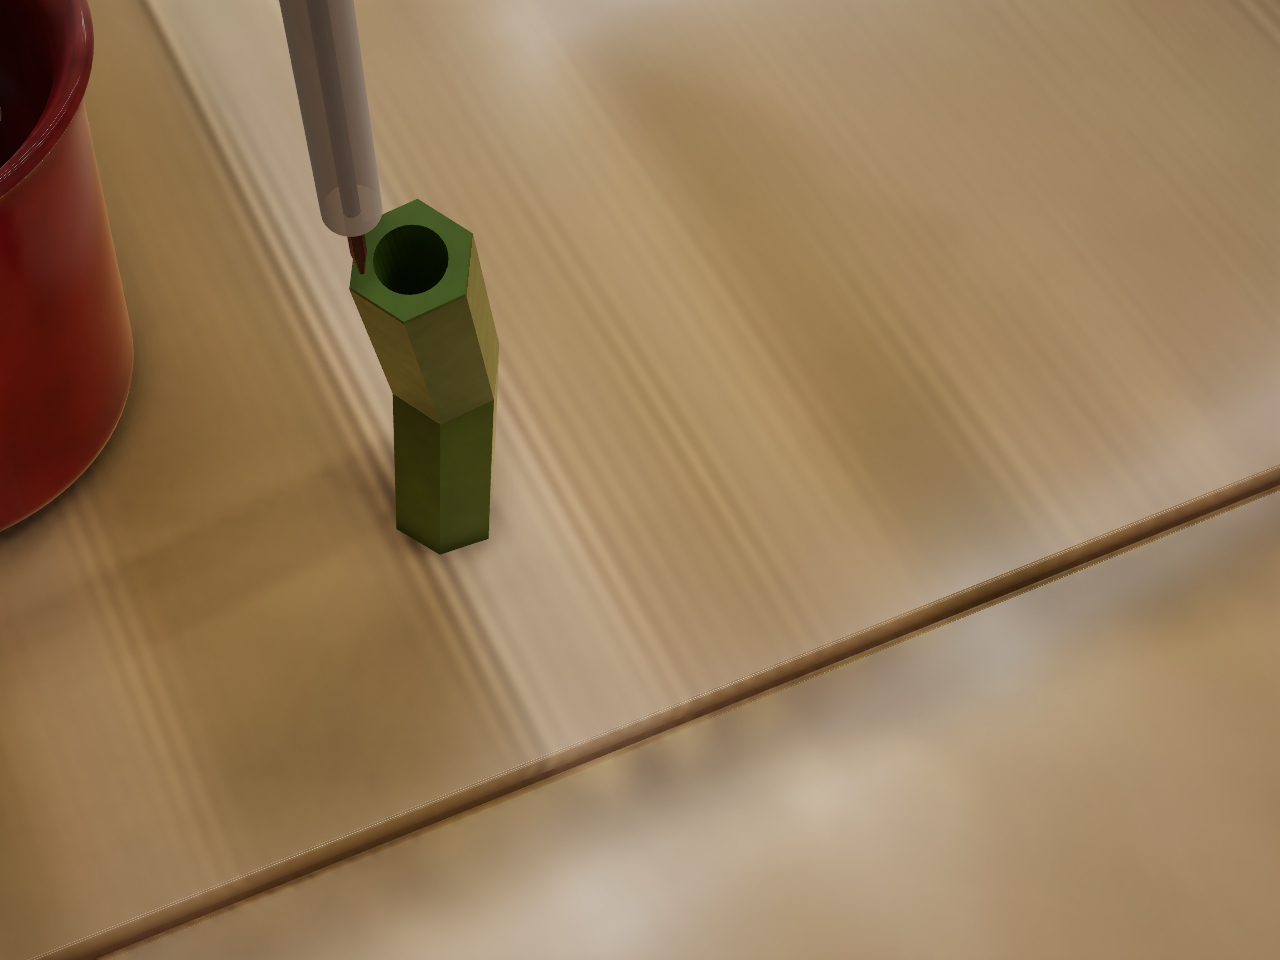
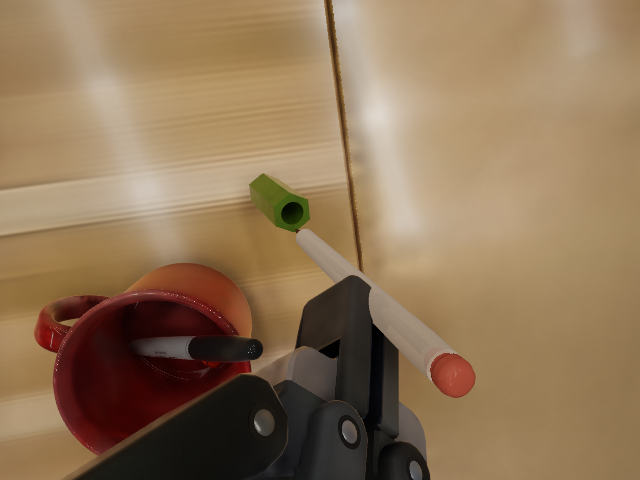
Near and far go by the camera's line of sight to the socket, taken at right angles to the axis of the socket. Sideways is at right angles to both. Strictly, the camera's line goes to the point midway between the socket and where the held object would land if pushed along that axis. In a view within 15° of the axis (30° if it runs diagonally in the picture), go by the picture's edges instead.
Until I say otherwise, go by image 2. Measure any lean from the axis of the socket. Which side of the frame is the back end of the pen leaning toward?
Left
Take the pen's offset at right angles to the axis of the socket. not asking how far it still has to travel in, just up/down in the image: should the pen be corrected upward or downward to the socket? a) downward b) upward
b
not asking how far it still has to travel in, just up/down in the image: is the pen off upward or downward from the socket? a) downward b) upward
a
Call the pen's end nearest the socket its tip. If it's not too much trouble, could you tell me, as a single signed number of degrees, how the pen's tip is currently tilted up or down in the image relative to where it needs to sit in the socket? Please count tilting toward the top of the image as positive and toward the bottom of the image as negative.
-6°
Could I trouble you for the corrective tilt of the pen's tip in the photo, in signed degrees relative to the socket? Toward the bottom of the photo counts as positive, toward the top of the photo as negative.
-6°
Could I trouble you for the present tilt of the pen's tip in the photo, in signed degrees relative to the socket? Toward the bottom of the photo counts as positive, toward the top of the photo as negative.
+6°
